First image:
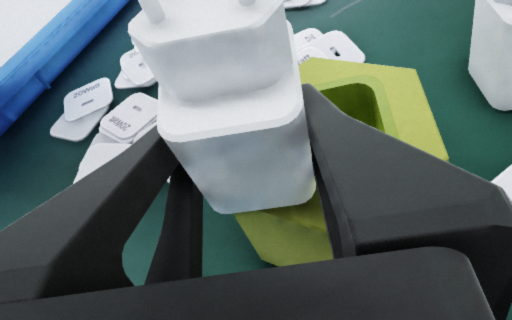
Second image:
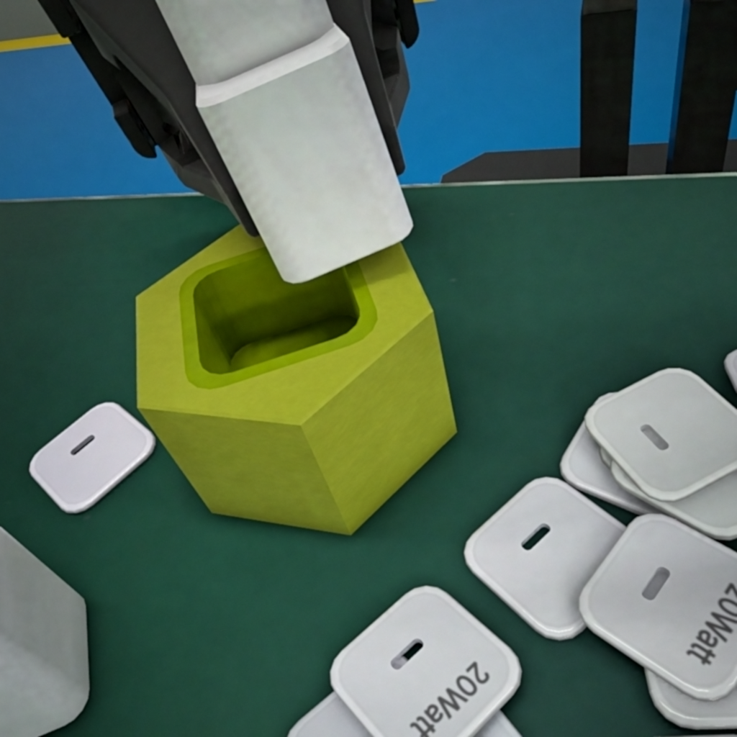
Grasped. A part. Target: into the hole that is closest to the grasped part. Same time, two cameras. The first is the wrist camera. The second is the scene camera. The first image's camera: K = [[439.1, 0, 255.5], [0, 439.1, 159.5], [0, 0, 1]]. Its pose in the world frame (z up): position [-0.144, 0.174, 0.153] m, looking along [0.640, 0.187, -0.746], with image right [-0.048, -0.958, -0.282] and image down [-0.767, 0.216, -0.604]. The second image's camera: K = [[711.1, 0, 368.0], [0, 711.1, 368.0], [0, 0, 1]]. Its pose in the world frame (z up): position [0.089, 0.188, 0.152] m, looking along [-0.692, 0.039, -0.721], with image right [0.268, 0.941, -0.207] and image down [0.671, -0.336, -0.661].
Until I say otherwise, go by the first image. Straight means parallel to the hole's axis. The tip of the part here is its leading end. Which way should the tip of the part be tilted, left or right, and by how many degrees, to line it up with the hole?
Right, 3 degrees

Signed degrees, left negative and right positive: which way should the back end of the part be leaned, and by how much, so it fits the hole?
-3°

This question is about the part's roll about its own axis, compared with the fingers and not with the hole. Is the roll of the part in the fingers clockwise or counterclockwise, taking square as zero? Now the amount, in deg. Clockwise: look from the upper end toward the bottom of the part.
clockwise, 1°

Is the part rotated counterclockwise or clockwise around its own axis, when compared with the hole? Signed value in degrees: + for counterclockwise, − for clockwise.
1

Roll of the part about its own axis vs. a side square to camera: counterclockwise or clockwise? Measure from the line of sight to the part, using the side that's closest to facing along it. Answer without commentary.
clockwise

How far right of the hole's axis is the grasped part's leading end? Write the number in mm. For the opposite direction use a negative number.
-22.5

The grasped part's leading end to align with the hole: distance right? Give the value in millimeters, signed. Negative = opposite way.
22.5

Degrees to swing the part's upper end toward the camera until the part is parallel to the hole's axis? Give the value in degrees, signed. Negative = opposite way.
-11

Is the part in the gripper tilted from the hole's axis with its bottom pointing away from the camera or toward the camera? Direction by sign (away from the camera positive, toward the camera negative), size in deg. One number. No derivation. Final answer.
11

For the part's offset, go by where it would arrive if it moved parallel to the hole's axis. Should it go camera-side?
No.

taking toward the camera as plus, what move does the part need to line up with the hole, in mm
-7.5 mm
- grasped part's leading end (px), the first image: [259, 161]
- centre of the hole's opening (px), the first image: [322, 130]
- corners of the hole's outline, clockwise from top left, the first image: [265, 102], [370, 79], [394, 164], [268, 187]
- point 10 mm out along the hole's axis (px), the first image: [317, 109]
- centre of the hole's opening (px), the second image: [272, 301]
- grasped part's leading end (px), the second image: [340, 234]
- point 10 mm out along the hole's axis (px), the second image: [258, 269]
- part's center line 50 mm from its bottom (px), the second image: [253, 26]
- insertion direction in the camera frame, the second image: [0.21, 0.66, 0.72]
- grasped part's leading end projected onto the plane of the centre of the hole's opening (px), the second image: [344, 247]
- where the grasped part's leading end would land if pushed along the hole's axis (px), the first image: [263, 169]

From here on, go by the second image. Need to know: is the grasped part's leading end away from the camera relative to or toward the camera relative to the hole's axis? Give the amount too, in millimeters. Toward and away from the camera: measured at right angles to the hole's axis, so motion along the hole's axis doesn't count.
away, 11.0 mm

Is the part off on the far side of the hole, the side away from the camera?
Yes
